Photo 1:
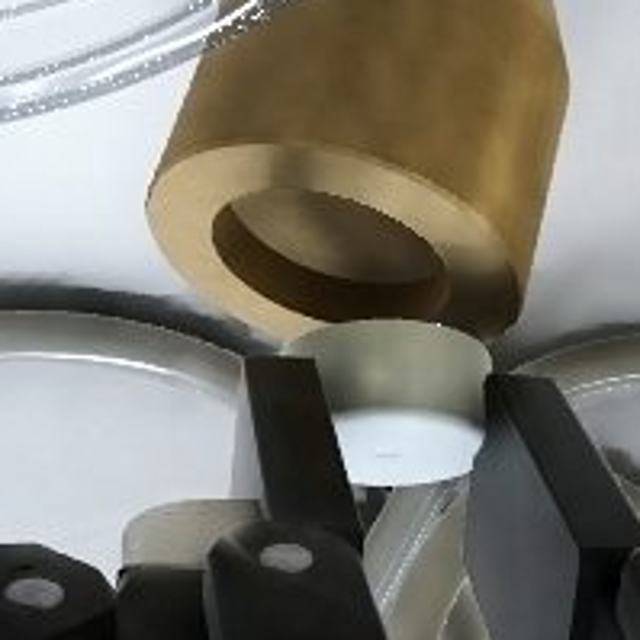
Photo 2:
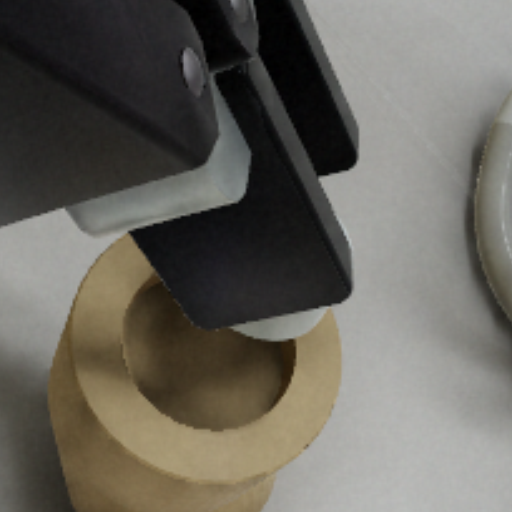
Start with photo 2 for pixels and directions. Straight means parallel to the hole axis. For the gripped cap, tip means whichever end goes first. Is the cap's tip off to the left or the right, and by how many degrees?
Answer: The left, 6°
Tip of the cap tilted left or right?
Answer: Left
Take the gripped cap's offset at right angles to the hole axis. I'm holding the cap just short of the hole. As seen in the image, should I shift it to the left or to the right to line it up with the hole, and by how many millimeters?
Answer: To the left, 4.4 mm
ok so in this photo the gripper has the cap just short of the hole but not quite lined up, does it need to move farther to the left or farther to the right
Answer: farther to the left
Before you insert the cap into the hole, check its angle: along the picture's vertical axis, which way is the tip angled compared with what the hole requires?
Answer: Down
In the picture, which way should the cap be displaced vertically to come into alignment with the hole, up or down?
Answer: Down
